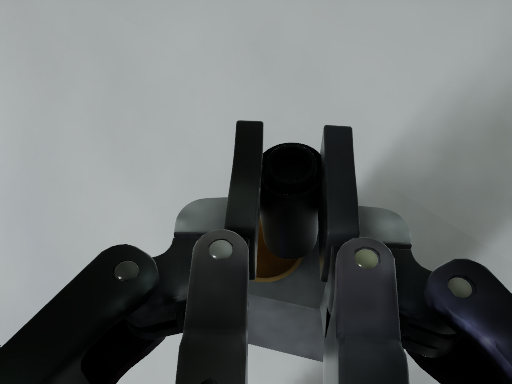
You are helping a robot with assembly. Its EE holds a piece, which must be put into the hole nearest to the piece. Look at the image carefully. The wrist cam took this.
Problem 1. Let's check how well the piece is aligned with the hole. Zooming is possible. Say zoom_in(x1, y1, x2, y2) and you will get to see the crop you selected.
zoom_in(180, 120, 380, 320)
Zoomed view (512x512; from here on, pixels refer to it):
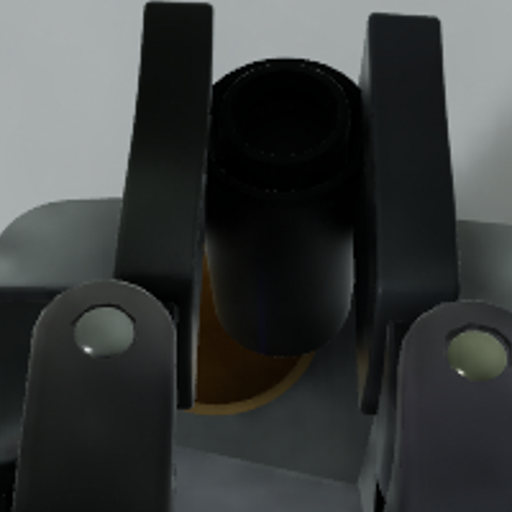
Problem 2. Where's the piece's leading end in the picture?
(282, 300)
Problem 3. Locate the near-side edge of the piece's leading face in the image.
(295, 358)
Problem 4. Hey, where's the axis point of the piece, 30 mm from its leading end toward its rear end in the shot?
(285, 134)
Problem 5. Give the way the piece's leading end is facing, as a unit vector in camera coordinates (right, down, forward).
[0.04, 0.64, 0.77]
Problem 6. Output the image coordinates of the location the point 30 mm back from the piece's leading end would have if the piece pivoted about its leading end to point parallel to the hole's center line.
(255, 148)
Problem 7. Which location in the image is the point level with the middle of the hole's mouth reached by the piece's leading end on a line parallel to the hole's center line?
(284, 315)
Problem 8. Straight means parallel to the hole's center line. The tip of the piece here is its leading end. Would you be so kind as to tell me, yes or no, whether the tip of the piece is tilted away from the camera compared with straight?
No
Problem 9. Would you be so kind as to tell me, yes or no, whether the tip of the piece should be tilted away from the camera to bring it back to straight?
Yes
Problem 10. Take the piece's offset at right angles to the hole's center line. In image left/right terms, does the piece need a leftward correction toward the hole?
Yes
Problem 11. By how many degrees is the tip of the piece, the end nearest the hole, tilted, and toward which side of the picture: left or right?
7° to the left
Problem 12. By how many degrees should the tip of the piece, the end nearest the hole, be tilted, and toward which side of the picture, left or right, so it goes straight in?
7° to the right
